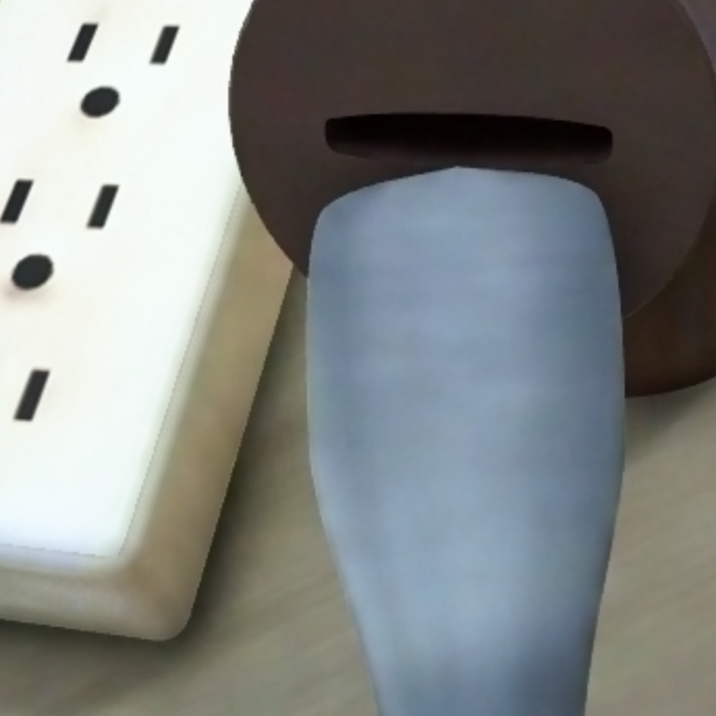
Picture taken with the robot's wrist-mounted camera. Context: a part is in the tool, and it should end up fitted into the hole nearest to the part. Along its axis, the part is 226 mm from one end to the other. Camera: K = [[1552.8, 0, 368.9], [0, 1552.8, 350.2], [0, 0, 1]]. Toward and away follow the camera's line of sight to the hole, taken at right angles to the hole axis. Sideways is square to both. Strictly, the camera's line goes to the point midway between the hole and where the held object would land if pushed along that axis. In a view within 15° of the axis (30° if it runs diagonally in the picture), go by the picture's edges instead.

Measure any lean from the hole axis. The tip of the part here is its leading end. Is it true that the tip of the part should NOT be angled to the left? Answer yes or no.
yes

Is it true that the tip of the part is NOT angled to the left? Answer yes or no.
no

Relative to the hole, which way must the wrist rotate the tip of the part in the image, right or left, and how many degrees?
Right, 12 degrees

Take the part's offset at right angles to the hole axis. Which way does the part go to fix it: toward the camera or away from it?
Away from the camera, 2.6 mm.

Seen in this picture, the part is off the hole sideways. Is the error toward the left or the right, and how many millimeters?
Toward the right, 0.8 mm

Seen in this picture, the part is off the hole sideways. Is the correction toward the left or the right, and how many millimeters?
Toward the left, 0.8 mm

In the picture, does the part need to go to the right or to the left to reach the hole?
It needs to go to the left.
